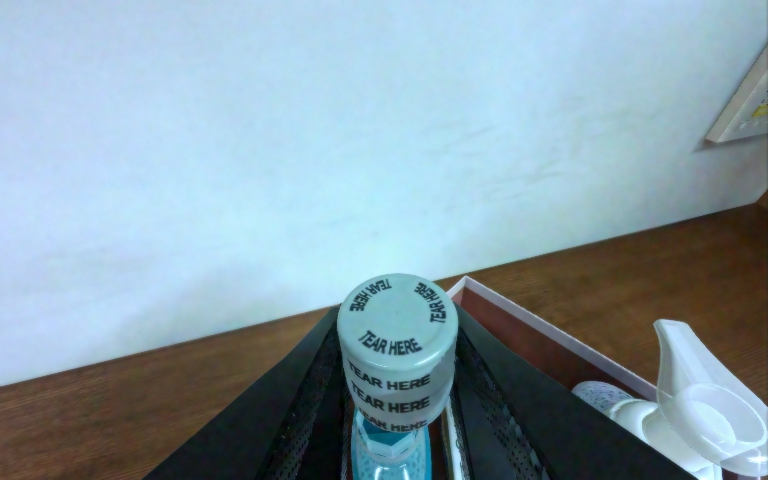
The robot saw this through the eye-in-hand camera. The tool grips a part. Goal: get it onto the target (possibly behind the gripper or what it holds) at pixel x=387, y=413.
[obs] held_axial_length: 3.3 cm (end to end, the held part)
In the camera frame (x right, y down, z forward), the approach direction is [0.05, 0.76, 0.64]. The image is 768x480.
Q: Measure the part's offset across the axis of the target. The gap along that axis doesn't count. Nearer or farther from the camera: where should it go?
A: farther
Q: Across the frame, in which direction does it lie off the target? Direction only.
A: right
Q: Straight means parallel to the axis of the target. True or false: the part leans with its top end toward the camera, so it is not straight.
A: False
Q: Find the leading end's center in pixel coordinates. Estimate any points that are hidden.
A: (399,378)
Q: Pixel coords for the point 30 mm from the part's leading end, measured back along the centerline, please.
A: (396,318)
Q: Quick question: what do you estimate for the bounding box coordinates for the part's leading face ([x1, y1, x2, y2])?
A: [350, 336, 449, 434]
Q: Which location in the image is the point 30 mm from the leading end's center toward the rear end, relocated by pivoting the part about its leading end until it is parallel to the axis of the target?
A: (397,325)
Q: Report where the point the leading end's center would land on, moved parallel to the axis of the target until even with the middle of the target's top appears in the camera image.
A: (401,422)
